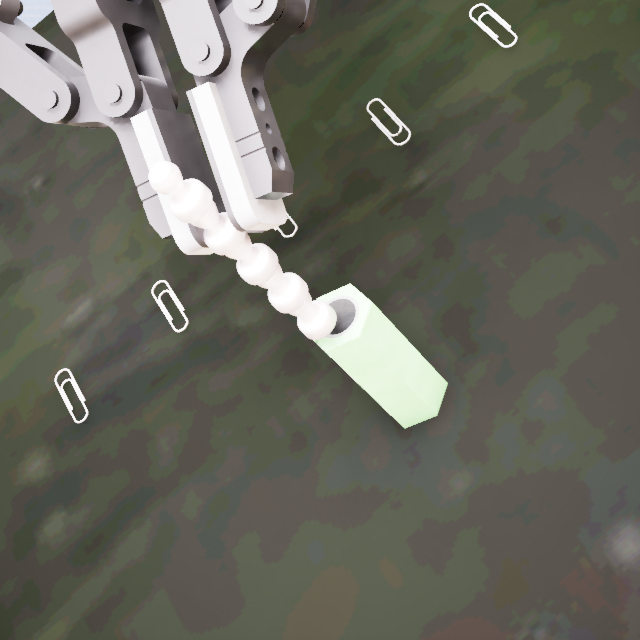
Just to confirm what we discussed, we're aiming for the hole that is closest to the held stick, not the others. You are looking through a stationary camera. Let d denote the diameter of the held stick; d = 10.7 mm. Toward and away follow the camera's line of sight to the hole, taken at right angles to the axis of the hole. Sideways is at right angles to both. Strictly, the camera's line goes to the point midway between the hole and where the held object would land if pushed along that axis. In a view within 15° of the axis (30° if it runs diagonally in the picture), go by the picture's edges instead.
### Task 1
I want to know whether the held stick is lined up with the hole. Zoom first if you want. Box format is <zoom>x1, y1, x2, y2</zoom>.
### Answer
<zoom>220, 210, 400, 390</zoom>
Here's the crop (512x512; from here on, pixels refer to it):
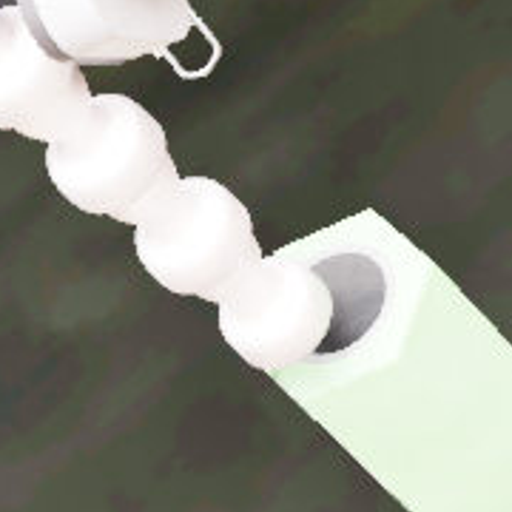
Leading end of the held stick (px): (286,322)
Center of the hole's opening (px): (334,303)
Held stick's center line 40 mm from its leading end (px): (70,120)
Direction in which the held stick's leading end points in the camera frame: [0.49, 0.46, 0.74]
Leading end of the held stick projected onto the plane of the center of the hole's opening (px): (319,355)
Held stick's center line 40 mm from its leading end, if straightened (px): (74,111)
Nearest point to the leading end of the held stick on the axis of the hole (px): (301,269)

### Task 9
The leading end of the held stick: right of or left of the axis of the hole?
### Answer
Left

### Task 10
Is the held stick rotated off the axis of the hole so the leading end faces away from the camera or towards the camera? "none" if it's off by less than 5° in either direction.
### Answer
none

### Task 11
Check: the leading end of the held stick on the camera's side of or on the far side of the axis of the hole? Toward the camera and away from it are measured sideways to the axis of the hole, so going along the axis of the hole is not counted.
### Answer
Camera's side

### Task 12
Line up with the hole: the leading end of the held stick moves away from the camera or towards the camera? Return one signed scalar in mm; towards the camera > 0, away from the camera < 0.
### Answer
-3.5

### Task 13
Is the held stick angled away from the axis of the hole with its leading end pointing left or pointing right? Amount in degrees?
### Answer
Right, 1°
